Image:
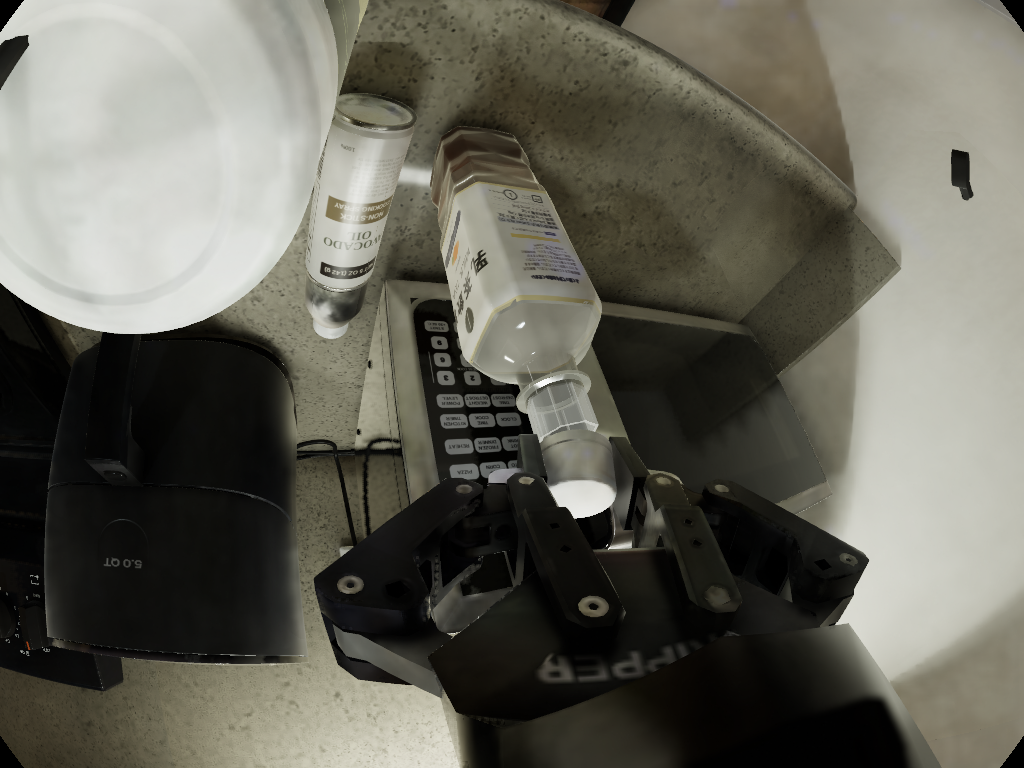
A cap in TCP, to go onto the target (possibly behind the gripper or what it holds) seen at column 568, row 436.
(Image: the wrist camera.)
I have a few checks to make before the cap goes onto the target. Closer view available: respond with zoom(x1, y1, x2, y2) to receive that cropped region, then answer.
zoom(510, 400, 630, 520)
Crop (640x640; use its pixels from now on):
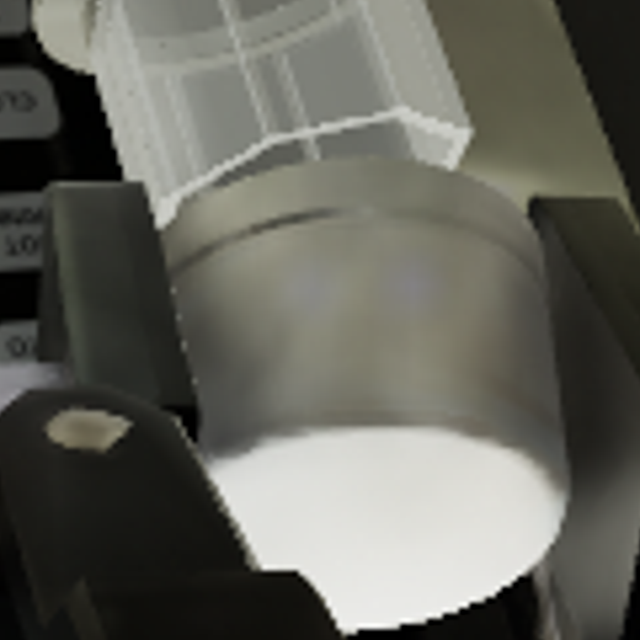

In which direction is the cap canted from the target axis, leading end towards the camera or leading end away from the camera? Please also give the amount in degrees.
away, 19.2°

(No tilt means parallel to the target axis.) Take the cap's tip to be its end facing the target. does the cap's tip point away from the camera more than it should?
yes

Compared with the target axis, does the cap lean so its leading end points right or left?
right

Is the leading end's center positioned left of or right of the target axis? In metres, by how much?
left, 0.0004 m

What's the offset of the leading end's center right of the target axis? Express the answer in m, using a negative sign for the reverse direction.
-0.0004
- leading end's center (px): (334, 289)
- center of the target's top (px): (309, 196)
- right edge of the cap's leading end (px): (542, 248)
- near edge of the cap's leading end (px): (304, 156)
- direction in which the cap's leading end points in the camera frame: [0.01, -0.69, 0.73]
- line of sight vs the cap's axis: 53.2°
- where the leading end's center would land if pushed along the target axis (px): (305, 199)
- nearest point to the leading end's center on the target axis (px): (338, 286)
